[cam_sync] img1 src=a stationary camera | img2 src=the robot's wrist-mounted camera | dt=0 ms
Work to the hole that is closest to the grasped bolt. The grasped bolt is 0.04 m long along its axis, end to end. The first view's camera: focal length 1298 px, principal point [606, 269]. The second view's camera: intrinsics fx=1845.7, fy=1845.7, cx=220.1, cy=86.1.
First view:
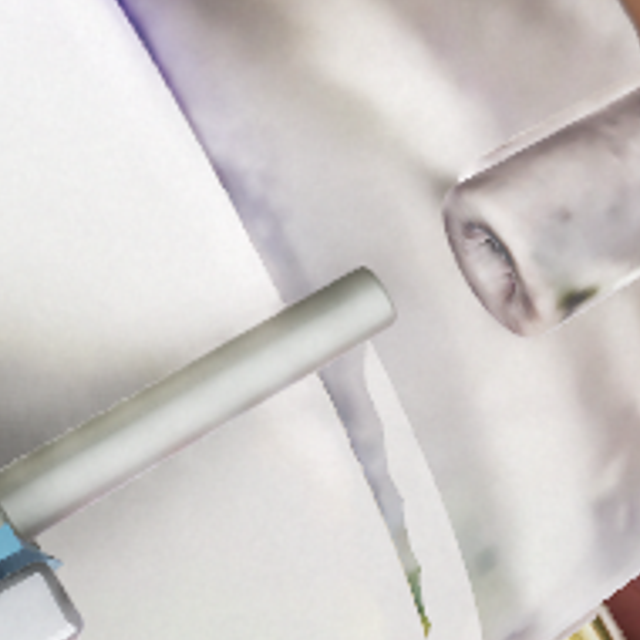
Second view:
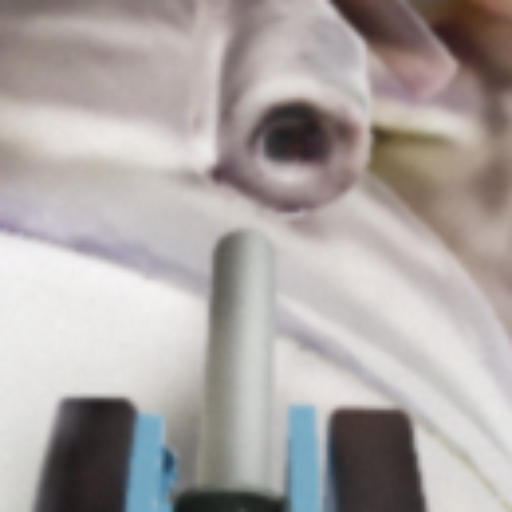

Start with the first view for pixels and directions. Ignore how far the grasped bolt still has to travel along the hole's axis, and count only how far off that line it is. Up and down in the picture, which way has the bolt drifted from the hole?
Up
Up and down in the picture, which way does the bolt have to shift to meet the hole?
Down
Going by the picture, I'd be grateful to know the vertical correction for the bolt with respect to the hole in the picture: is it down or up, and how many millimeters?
Down, 2.4 mm
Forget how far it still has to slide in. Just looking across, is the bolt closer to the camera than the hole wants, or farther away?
farther away
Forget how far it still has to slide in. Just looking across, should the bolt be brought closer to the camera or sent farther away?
closer
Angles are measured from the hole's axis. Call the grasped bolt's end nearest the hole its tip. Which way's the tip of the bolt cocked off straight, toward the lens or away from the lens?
Toward
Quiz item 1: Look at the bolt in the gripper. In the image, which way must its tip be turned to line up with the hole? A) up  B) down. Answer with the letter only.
B
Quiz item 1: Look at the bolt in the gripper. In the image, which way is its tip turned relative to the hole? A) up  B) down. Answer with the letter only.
A
